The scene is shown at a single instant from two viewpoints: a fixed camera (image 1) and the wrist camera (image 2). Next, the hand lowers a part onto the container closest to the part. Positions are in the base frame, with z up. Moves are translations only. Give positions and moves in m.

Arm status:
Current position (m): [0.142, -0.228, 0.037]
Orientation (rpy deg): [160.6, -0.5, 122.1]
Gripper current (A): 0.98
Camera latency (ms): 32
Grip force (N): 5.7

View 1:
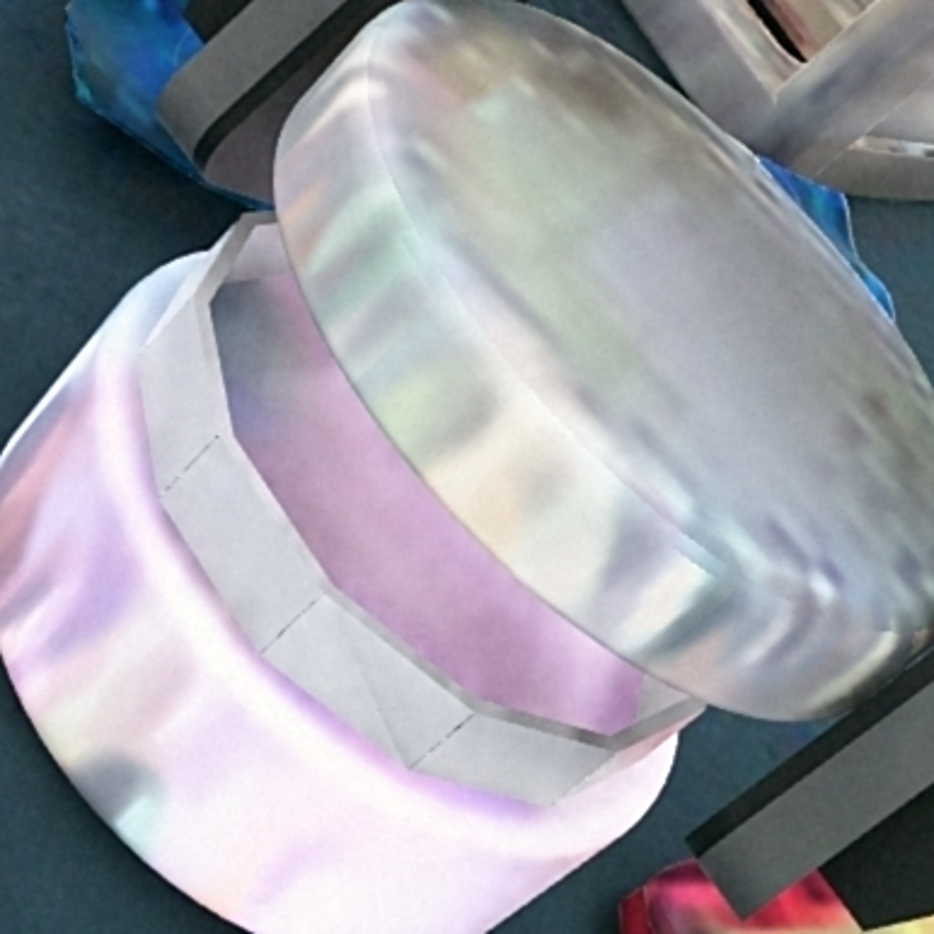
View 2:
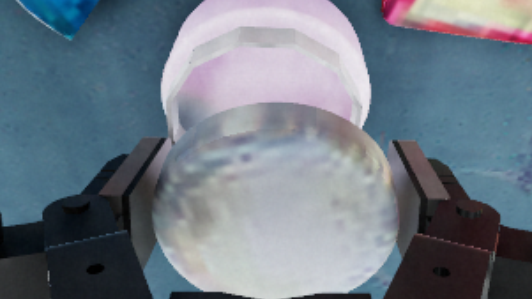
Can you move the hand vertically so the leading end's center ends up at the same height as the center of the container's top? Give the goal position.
[0.142, -0.228, 0.018]

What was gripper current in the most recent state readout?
0.98 A
